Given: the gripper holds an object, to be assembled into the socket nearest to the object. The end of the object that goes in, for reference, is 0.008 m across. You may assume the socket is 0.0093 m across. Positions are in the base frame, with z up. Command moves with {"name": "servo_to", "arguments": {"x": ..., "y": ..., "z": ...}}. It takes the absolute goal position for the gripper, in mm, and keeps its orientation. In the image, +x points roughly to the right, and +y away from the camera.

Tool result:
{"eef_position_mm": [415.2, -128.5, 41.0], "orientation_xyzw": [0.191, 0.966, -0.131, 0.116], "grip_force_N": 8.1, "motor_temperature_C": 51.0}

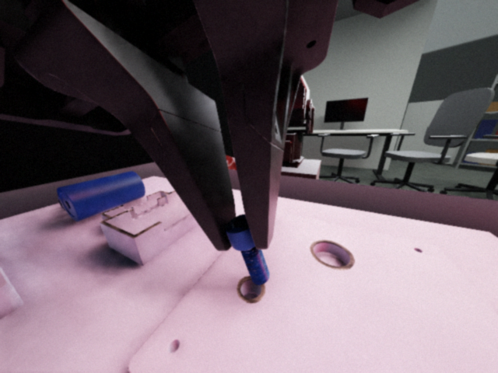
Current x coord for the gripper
415.2 mm
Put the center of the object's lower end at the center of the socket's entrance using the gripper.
{"name": "servo_to", "arguments": {"x": 410.9, "y": -127.6, "z": 33.6}}
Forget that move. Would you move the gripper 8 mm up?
{"name": "servo_to", "arguments": {"x": 415.2, "y": -128.5, "z": 49.0}}
